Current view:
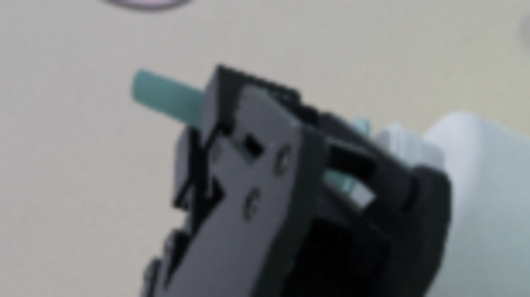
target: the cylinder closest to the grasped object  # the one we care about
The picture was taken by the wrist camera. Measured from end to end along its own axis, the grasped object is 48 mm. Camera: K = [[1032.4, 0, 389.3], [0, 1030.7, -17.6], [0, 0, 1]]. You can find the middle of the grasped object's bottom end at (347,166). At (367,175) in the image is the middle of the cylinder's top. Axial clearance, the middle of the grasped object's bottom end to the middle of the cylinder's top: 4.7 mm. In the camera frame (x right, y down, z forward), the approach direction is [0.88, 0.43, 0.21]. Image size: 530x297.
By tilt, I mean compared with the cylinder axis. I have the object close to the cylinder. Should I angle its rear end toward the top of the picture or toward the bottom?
Top

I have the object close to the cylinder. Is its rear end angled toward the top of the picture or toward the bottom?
Bottom

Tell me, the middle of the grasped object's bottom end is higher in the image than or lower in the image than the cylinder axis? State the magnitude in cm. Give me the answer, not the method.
0.00 cm

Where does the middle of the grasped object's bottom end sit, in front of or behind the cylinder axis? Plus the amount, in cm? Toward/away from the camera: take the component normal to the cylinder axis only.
Can't tell exactly from this view: somewhere between 0.60 cm in front and 0.60 cm behind. A closer look or another angle would help.

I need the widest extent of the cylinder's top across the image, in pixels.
113

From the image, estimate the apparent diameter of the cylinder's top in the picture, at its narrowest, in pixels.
29

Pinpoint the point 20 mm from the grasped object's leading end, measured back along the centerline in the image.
(260,132)

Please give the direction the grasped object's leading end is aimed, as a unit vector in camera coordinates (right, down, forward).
[0.89, 0.39, 0.24]

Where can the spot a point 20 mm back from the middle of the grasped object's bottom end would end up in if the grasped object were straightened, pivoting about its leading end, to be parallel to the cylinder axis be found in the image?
(261,129)

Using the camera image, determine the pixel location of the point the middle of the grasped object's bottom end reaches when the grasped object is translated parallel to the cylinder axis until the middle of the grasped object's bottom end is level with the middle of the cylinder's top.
(367,175)

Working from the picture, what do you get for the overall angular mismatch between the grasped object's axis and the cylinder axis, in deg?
2.9
